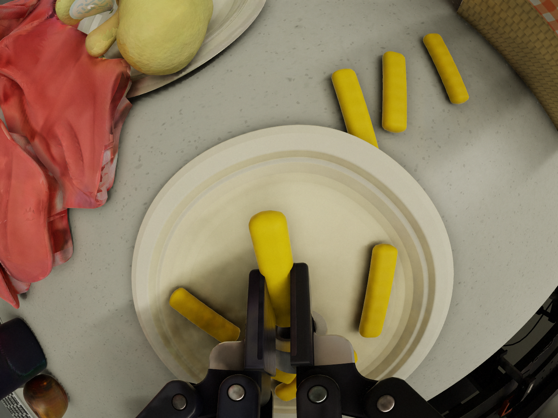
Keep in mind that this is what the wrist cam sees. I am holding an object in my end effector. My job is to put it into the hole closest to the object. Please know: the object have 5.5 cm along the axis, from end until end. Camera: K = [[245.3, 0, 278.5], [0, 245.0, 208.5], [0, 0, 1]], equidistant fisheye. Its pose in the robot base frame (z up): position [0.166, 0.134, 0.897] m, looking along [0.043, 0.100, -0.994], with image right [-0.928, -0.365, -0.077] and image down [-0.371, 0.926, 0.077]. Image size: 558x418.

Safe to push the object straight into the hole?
Not yet. Tilt the object's tail end 8° away from the camera, pivoting on its leading end. Move the object 2.5 mm right. Then guide it straight in.

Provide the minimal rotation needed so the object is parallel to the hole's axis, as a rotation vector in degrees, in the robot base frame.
[7, 4, -1]

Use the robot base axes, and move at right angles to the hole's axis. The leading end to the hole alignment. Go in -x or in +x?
-x

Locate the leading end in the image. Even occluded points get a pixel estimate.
(288, 322)

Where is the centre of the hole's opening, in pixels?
(294, 328)

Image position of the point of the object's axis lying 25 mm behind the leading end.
(279, 282)

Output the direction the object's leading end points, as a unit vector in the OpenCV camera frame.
[0.15, 0.89, 0.42]

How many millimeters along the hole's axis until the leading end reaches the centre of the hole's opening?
5.1 mm

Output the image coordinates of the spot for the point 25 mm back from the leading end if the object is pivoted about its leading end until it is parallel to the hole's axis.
(280, 276)

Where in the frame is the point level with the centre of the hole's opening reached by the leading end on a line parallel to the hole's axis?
(289, 329)

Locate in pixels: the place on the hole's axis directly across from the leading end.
(293, 320)
